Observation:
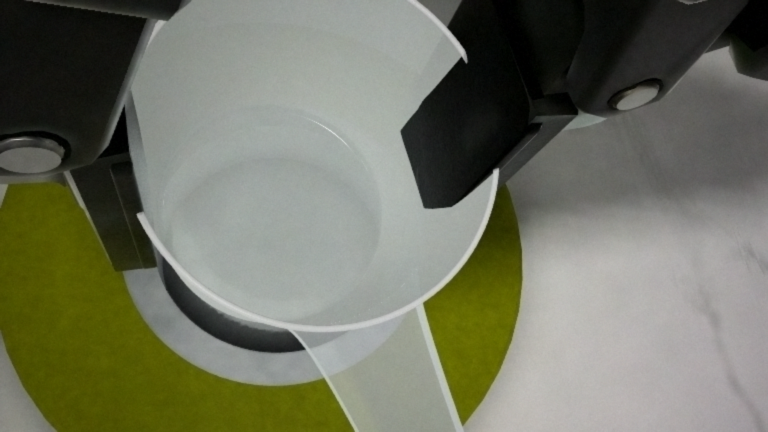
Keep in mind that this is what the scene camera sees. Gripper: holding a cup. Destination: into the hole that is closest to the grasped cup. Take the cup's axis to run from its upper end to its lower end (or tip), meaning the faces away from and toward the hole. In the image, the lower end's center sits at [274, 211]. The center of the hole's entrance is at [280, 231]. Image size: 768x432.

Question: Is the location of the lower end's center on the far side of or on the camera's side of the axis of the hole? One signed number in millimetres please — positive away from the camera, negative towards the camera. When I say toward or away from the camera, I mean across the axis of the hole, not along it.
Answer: 2
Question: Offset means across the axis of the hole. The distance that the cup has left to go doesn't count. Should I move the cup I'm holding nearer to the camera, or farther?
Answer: I should move it nearer.
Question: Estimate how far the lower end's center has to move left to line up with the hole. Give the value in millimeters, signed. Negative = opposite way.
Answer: -2
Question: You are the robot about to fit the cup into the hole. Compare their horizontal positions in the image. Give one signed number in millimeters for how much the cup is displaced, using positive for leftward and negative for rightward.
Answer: +2 mm
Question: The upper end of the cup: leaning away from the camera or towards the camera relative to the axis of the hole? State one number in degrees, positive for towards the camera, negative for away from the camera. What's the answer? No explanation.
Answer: 11
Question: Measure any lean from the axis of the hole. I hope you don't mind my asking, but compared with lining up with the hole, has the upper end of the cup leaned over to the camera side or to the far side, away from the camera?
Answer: Camera side
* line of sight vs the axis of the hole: 21°
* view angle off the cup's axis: 13°
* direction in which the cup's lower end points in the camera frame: [-0.29, 0.18, 0.94]
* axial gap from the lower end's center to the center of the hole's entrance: 6 mm
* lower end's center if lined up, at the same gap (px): [281, 220]
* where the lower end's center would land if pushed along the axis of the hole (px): [273, 222]
